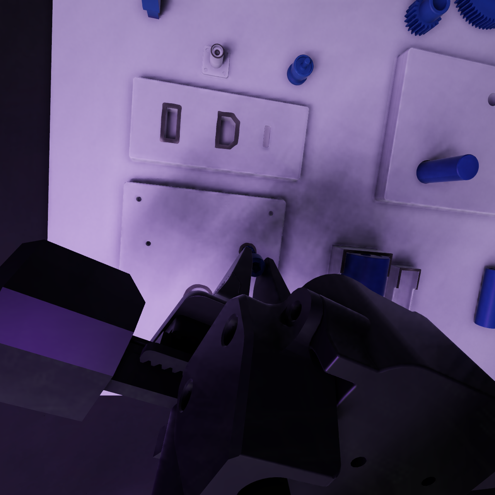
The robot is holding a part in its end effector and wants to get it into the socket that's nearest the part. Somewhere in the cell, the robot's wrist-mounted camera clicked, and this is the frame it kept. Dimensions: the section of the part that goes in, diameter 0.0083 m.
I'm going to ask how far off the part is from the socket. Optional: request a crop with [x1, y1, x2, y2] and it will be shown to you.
[200, 190, 300, 290]
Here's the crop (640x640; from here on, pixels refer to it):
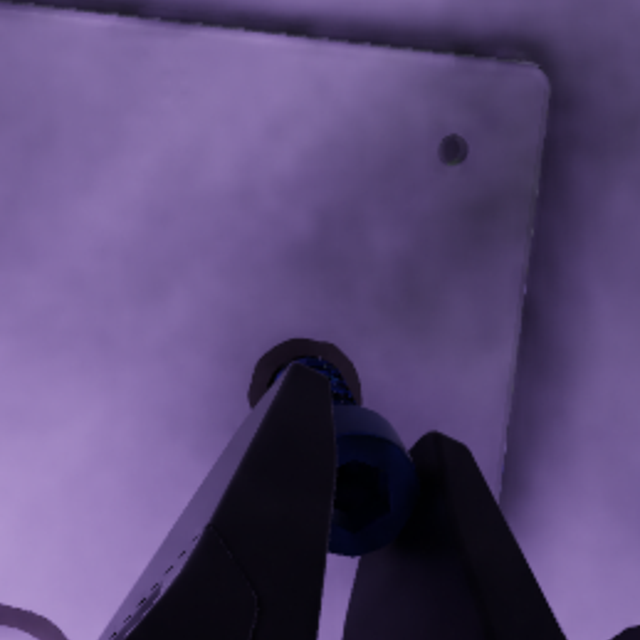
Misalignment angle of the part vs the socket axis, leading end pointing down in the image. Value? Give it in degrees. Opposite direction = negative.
-11
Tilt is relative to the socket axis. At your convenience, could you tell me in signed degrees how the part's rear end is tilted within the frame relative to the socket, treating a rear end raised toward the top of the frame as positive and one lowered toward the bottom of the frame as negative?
-11°
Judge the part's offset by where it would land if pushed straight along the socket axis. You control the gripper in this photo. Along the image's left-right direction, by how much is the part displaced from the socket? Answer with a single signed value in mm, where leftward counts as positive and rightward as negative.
+1.3 mm
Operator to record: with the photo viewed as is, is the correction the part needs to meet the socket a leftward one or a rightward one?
Rightward
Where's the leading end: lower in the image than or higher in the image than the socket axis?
Higher
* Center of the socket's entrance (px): (305, 394)
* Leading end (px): (307, 391)
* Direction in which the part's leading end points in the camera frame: [-0.13, -0.33, 0.94]
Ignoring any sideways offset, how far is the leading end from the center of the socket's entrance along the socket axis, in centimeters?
Can't tell exactly when looking along the axis: probably 0.00 to 1.40 cm. A look from the side would help.
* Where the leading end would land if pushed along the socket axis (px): (293, 377)
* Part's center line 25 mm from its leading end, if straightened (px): (349, 433)
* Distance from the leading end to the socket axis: 0.24 cm
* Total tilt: 11 degrees
